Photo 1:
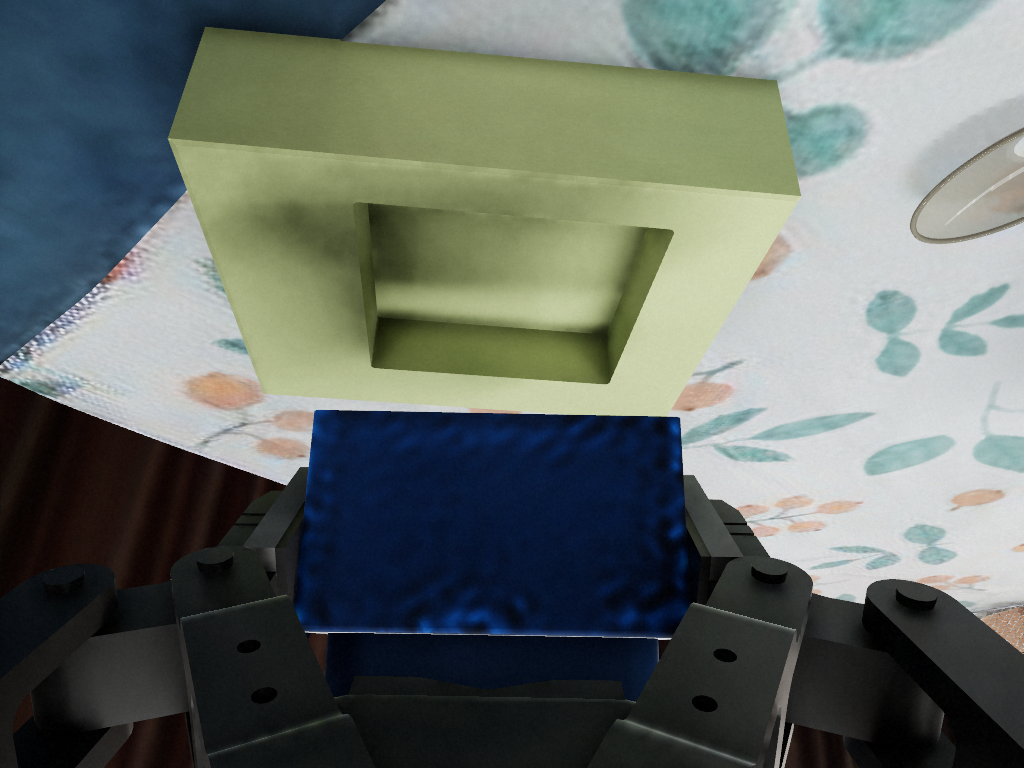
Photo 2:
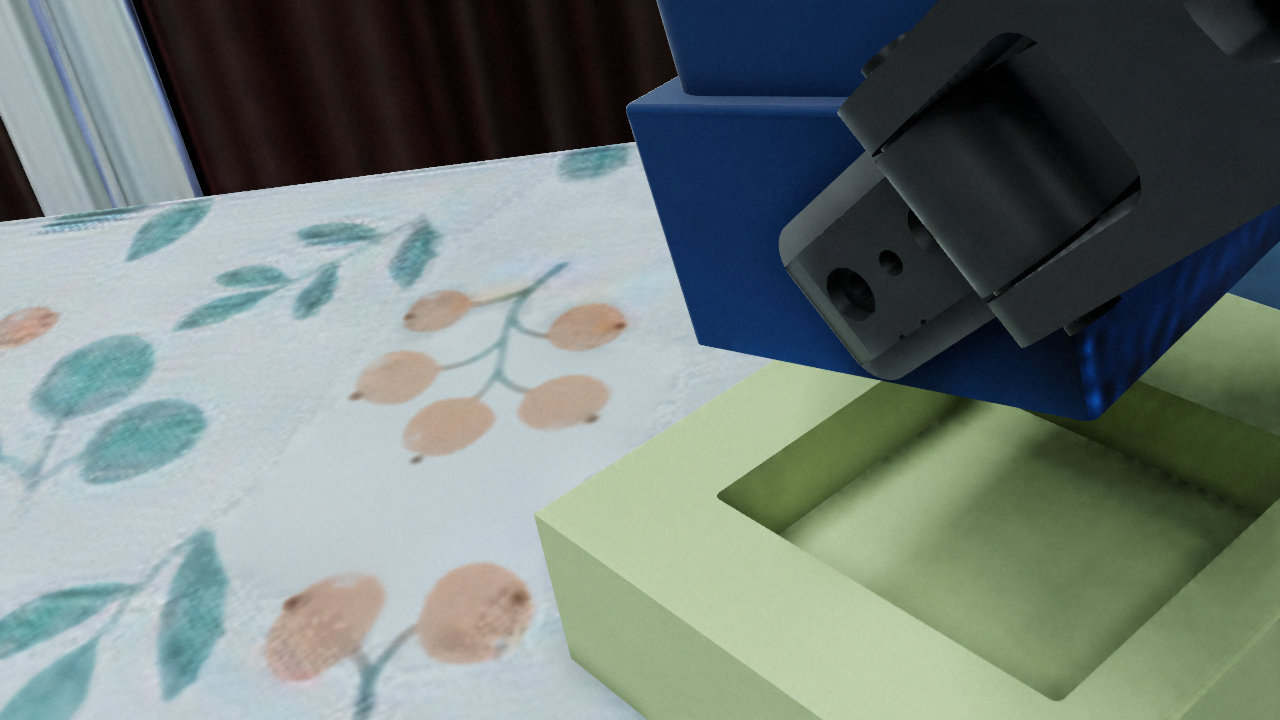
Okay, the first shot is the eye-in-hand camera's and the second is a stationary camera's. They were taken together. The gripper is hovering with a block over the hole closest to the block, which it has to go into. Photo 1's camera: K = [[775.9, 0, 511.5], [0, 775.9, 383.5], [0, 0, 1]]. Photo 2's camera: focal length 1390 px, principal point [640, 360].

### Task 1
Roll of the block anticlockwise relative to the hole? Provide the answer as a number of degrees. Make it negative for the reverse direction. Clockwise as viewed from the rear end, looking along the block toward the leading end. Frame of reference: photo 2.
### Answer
5
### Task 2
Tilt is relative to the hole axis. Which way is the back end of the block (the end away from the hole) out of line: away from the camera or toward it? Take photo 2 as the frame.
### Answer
Away from the camera
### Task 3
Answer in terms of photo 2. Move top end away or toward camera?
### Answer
toward
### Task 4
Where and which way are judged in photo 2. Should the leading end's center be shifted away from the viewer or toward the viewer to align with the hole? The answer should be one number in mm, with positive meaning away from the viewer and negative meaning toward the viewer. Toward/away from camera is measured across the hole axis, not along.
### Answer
0.6
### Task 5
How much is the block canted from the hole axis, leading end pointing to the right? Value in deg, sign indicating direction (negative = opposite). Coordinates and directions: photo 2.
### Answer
9
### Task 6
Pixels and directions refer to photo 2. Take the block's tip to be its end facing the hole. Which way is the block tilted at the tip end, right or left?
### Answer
Right
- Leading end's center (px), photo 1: [498, 456]
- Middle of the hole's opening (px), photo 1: [502, 308]
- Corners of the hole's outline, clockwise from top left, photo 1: [352, 201], [675, 229], [608, 384], [371, 367]
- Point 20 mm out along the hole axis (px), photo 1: [499, 382]
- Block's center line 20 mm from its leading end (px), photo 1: [496, 553]
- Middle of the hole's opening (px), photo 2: [1009, 476]
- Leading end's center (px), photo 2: [1007, 263]
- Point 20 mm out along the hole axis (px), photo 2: [1007, 368]
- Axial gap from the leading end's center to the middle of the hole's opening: 38.0 mm
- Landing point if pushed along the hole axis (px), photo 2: [1010, 478]
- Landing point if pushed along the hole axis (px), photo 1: [503, 307]
